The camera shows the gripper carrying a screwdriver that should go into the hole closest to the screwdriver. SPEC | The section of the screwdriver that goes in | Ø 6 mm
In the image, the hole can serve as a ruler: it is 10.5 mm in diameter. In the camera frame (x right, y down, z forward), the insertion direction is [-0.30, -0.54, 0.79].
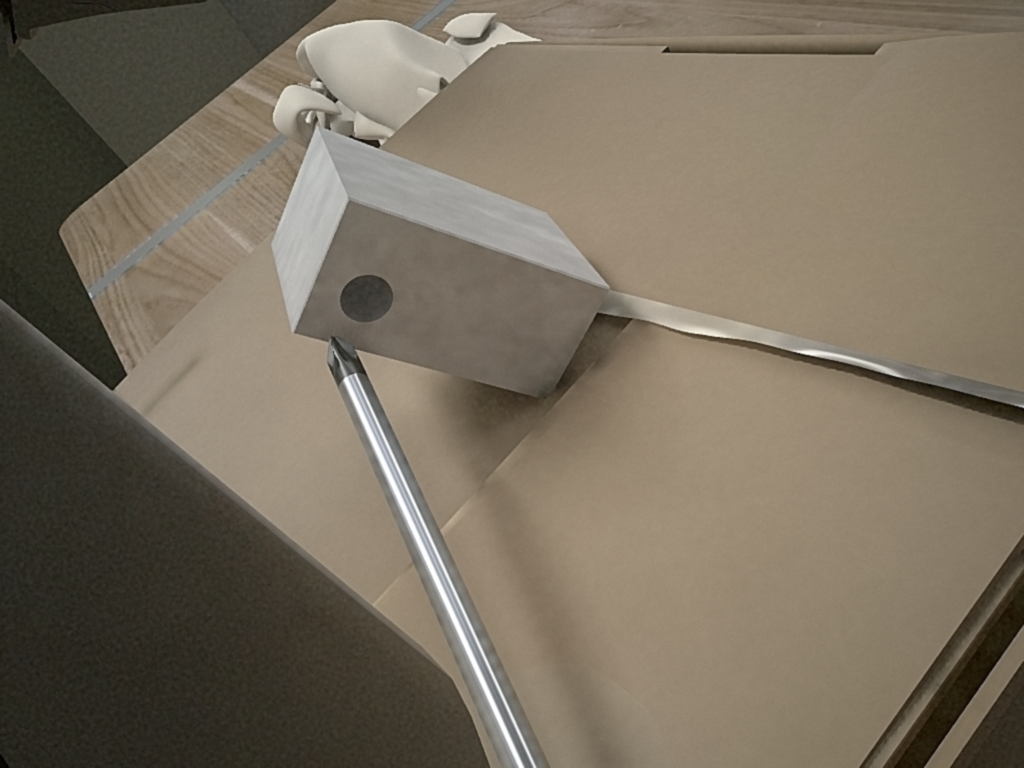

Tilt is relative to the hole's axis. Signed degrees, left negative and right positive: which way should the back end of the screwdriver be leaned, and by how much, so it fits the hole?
-4°
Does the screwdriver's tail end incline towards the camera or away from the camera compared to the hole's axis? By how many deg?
12 deg away
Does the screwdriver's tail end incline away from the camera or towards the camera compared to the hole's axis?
away
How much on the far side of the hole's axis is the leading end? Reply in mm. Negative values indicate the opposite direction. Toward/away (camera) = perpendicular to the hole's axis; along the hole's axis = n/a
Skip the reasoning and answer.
5
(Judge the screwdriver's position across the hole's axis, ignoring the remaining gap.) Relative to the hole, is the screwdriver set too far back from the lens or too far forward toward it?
Too far back from the lens, 5 mm.
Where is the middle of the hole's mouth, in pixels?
x=366, y=298
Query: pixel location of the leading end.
x=333, y=338
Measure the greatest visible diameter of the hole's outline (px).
54
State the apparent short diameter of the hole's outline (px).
47
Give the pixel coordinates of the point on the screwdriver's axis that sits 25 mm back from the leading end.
x=372, y=425
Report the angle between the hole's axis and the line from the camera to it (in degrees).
29
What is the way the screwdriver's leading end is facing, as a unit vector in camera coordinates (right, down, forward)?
[-0.40, -0.66, 0.63]
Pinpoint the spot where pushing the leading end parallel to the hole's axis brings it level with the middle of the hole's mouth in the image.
x=331, y=331
